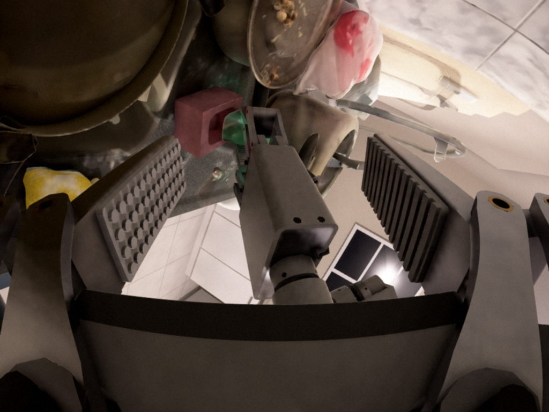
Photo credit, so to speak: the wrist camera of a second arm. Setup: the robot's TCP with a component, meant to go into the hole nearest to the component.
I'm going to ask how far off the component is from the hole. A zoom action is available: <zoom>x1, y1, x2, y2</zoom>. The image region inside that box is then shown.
<zoom>180, 70, 280, 170</zoom>
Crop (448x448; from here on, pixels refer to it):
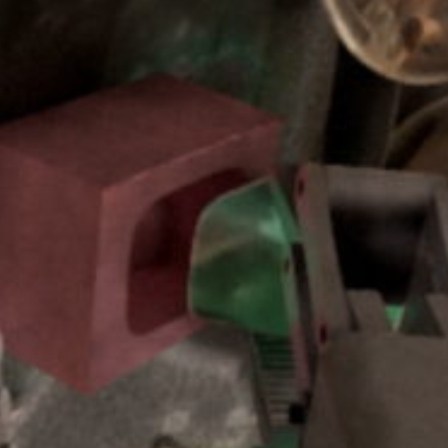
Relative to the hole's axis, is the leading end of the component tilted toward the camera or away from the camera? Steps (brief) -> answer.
Leading end at [244, 244]
10 mm back along its center line: [271, 258]
If it were straight, that would be at [272, 257]
The difference has a component of 0.7 px toward the camera
At about 1.62 px/mm, that's 0.7 / 1.62 = 0.4 mm
Its back end leans asin(0.4 / 10) = 2° that way, so its leading end points away from the camera
Final answer: Away
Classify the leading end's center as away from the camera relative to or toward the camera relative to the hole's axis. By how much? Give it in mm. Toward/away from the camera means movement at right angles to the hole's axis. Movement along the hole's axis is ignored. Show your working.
Leading end at [244, 244], hole at [187, 251]
Gap along the axis ≈ 6.4 mm
Pushed straight in, it lands at [226, 236]
Its miss has a component of 28.3 px away from the camera
Scale that way ≈ 1.77 px/mm
Offset = 28.3 / 1.77 = 16.0 mm
Final answer: 16.0 mm away
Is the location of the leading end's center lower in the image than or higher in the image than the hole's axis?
Higher
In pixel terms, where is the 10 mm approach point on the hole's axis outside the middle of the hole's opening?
[215, 265]
